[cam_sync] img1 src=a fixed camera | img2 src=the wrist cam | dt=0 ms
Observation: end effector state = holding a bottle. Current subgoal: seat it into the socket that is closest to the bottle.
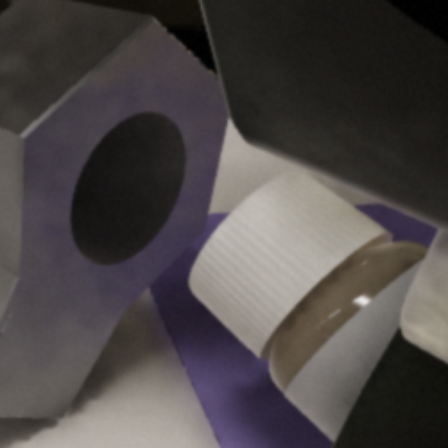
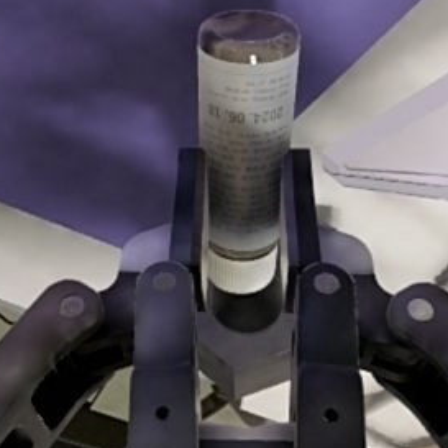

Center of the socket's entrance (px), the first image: (131, 192)
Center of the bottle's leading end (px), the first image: (244, 234)
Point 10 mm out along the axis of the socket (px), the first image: (180, 215)
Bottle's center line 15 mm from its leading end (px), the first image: (334, 308)
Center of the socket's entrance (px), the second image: (246, 299)
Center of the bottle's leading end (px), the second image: (240, 270)
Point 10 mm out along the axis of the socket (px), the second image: (246, 284)
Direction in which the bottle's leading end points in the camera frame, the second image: [0.00, 0.78, 0.63]
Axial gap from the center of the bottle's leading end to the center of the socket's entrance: 19.7 mm
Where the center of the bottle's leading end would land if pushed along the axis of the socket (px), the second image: (240, 299)
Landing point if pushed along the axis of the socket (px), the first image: (139, 187)
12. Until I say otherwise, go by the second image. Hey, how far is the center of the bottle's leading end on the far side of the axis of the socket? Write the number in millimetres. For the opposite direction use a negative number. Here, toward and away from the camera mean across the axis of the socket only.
-0.2
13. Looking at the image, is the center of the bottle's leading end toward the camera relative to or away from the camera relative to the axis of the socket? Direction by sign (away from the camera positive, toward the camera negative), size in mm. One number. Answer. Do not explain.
-0.2
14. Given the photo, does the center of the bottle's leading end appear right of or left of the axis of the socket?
Left
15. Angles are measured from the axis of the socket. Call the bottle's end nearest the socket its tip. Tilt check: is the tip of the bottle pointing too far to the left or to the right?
left
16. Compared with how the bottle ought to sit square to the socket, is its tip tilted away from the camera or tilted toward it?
Toward it
